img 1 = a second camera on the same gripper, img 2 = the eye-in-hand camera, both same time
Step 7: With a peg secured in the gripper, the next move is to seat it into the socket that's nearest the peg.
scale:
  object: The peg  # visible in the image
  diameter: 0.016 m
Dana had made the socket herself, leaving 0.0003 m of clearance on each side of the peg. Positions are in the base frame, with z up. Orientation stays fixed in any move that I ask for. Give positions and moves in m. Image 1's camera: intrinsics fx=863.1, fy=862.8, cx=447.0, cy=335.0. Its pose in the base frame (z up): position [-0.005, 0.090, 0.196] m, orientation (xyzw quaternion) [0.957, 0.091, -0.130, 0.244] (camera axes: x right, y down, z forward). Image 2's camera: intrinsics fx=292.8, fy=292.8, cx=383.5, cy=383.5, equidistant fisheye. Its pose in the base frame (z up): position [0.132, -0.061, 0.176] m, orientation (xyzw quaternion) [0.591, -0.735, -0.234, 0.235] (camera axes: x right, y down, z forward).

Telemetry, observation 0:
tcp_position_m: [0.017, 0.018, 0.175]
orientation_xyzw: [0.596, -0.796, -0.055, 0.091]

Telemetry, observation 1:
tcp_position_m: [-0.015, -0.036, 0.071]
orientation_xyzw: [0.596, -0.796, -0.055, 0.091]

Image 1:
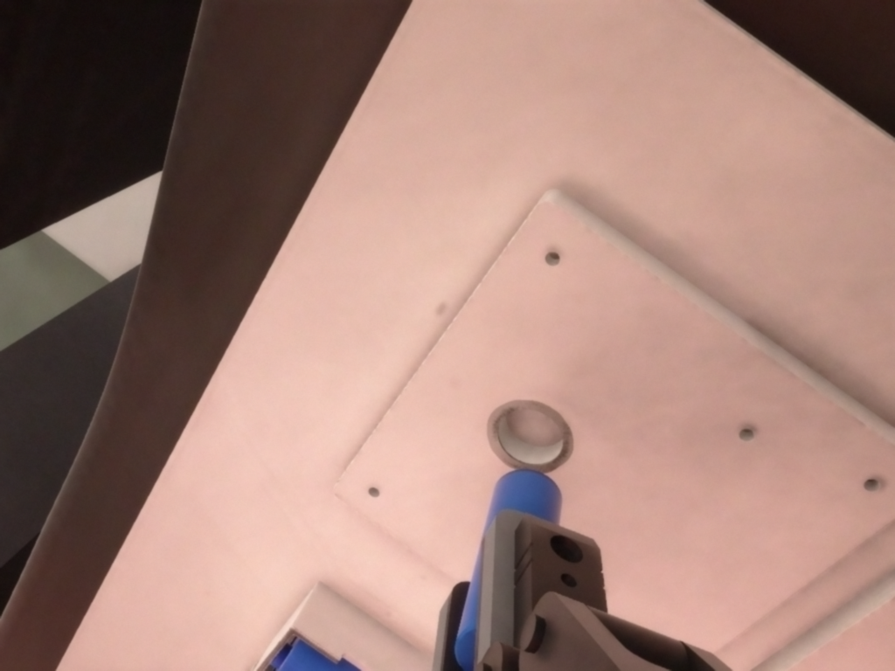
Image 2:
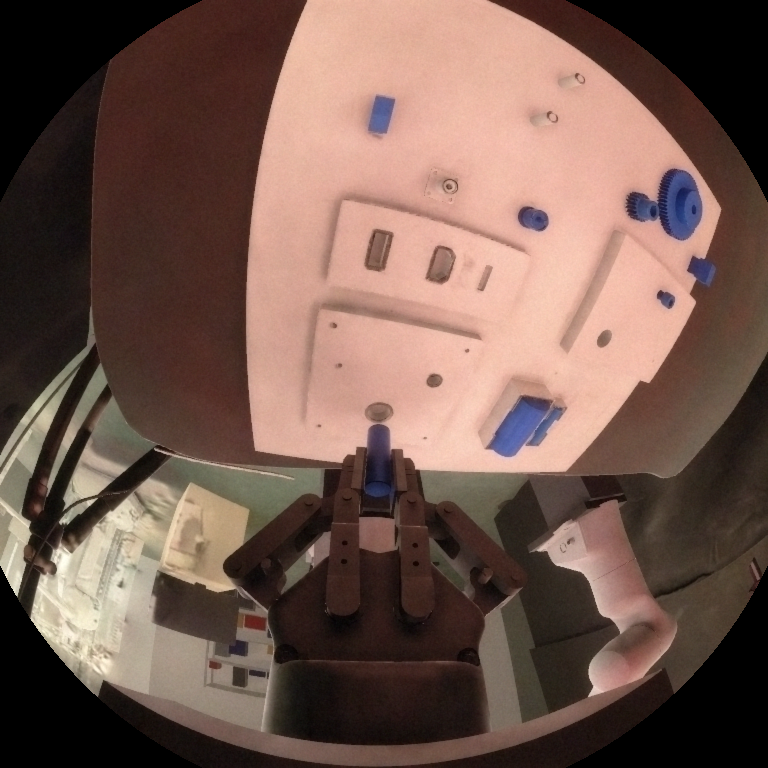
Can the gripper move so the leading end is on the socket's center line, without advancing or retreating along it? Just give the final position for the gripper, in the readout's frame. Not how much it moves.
[-0.020, -0.037, 0.071]
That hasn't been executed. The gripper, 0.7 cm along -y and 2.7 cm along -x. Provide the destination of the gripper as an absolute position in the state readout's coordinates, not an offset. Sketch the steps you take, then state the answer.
Now at [-0.015, -0.036, 0.071]
Move by [-0.027, -0.007, 0.000]
x: -0.015 - 0.027 = -0.042
y: -0.036 - 0.007 = -0.043
z: 0.071 + 0.000 = 0.071
Final answer: [-0.042, -0.043, 0.071]
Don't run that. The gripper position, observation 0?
[0.017, 0.018, 0.175]
